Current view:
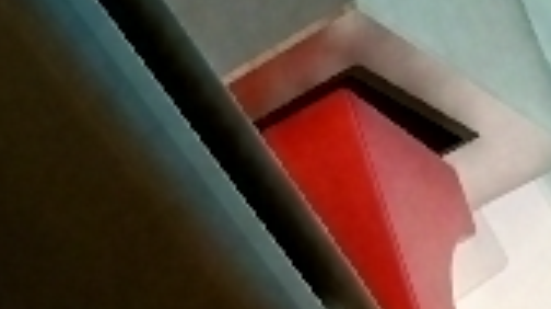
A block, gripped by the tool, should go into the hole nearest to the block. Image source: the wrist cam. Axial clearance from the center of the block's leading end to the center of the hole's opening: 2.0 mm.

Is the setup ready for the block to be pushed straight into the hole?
Not yet. Tilt the block's tail end 2.7° right and 5.5° farther from the camera, pivoting on its leading end. Move the block 0.002 m farther from the camera. Then push it straight in.
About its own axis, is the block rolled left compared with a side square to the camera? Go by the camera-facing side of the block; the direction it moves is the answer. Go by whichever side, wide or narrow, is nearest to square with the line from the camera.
Yes
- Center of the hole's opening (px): (293, 174)
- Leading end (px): (291, 186)
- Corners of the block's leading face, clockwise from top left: (113, 208), (343, 81), (457, 166), (249, 271)
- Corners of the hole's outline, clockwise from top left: (107, 213), (349, 74), (464, 139), (248, 254)
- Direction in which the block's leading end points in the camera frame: [-0.26, -0.91, 0.33]
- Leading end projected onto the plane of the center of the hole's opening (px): (286, 171)
